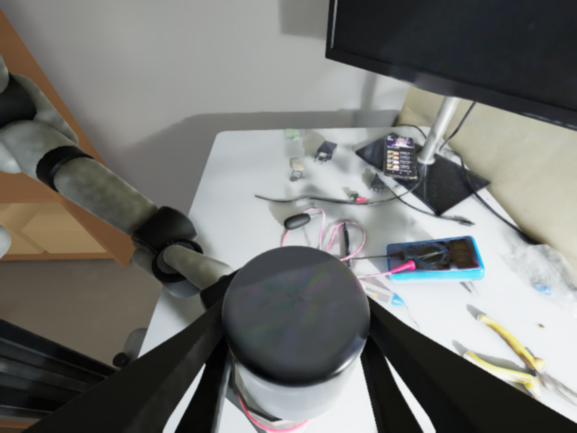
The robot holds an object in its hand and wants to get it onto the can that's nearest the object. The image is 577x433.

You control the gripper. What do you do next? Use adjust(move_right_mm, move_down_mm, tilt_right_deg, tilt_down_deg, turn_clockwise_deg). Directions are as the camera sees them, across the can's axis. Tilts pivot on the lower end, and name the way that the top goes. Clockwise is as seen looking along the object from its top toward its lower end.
adjust(-8.2, 2.8, 0, 5, 0)
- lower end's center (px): (295, 350)
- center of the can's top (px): (278, 360)
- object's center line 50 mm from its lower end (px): (295, 297)
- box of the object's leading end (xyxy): [240, 300, 350, 421]
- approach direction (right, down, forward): [0.02, 0.68, 0.73]
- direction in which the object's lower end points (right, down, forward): [0.02, 0.74, 0.67]

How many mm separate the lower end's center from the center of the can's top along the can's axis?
Unclear from nearly end-on: roughly 0 to 14 mm. A look from the side would settle it.
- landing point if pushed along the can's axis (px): (295, 353)
